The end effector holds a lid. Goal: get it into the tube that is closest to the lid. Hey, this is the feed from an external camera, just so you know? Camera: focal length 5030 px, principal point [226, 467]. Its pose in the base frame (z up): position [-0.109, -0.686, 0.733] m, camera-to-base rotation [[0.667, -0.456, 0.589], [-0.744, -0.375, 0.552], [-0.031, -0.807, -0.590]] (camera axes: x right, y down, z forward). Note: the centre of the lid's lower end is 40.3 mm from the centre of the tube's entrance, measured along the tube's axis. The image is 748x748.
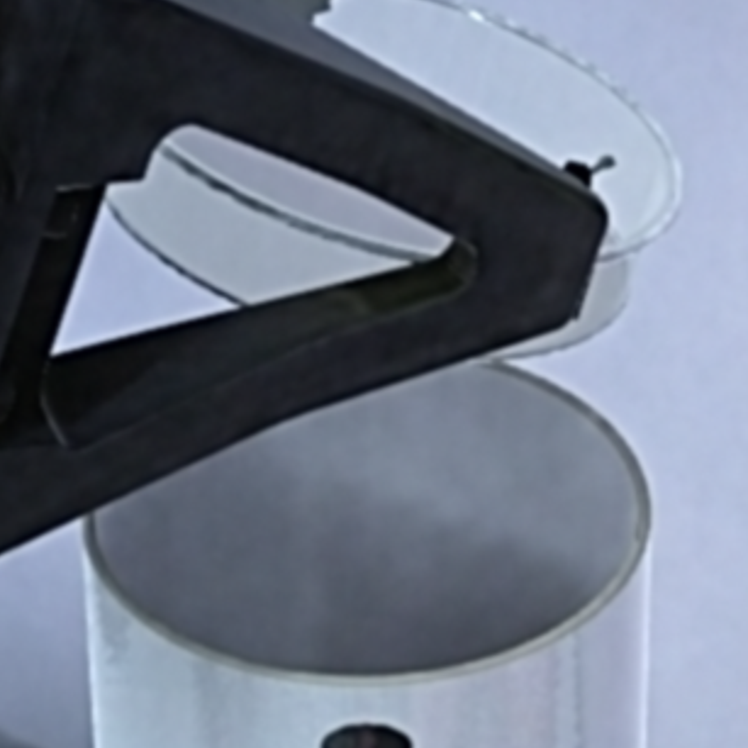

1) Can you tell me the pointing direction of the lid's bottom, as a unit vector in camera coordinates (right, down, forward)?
[-0.24, 0.83, 0.49]
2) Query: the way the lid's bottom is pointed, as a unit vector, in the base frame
[-0.25, 0.14, -0.96]
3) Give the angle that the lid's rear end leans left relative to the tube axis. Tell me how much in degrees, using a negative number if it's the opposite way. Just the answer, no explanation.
-16
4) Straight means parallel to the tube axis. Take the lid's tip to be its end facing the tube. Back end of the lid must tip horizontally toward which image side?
Left
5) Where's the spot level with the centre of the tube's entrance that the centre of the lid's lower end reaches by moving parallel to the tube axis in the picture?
[365, 509]
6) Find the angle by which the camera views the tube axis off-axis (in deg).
53
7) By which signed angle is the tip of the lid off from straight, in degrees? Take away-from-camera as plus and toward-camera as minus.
-6°
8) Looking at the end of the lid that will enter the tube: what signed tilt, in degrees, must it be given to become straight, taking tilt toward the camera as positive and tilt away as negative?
-6°
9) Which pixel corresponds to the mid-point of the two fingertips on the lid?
[454, 93]
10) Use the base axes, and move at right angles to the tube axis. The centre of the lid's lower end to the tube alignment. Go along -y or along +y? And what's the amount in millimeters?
0.6 mm +y
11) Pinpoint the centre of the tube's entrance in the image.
[365, 504]
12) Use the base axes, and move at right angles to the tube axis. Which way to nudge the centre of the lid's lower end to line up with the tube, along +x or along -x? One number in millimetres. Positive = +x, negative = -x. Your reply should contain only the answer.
+0.7
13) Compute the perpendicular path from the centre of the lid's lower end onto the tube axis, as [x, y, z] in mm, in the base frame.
[0.7, 0.6, 0.0]
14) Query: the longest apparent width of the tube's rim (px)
546
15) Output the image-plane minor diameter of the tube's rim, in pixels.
324
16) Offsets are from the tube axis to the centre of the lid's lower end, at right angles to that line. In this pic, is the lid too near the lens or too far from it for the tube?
Too near
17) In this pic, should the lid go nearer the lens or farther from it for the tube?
Farther
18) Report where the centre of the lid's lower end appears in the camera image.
[360, 213]
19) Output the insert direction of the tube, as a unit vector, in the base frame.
[0.00, 0.00, -1.00]
